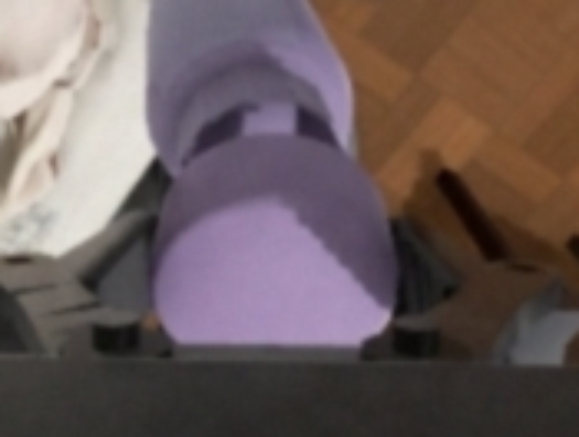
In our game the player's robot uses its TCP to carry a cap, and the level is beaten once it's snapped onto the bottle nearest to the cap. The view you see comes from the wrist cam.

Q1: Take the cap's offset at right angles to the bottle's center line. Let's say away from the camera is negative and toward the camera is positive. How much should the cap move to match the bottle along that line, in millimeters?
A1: -3 mm

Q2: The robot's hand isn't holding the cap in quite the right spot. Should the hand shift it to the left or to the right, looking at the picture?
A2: It should shift it to the right.

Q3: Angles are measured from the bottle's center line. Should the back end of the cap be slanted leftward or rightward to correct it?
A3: It should be slanted rightward.
